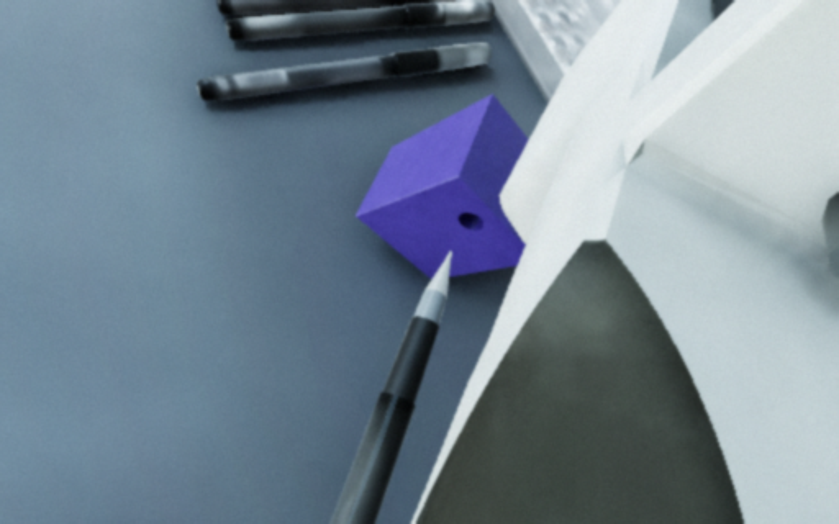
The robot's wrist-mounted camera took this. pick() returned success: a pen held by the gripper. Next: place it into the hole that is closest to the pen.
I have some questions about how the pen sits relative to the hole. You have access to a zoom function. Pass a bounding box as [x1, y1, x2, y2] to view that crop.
[310, 170, 550, 410]
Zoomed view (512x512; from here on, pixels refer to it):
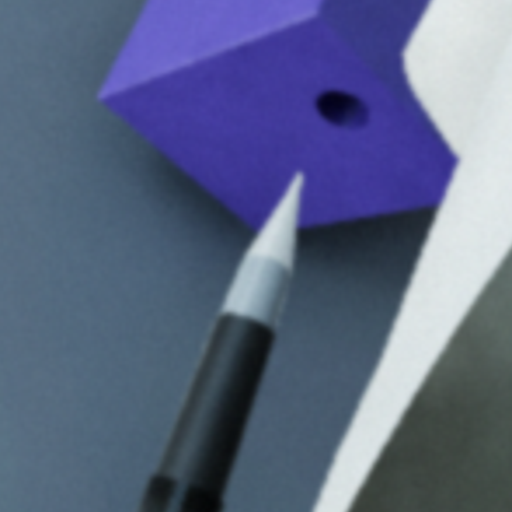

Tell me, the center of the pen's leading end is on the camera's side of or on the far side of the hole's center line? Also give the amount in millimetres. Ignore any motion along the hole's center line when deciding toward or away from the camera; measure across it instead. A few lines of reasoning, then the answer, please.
Leading end at [300, 174], hole at [343, 110]
Gap along the axis ≈ 17.2 mm
Pushed straight in, it lands at [335, 81]
Its miss has a component of 24.1 px towards the camera
Scale that way ≈ 3.87 px/mm
Offset = 24.1 / 3.87 = 6.2 mm
Answer: Camera's side, 6.2 mm

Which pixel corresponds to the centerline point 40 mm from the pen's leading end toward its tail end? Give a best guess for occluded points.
[203, 444]

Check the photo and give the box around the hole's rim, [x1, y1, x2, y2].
[315, 91, 371, 128]

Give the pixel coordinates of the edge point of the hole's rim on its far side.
[337, 125]

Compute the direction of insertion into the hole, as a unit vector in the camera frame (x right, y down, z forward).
[0.34, -0.81, 0.47]

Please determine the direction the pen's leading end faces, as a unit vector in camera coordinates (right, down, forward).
[0.33, -0.83, 0.44]
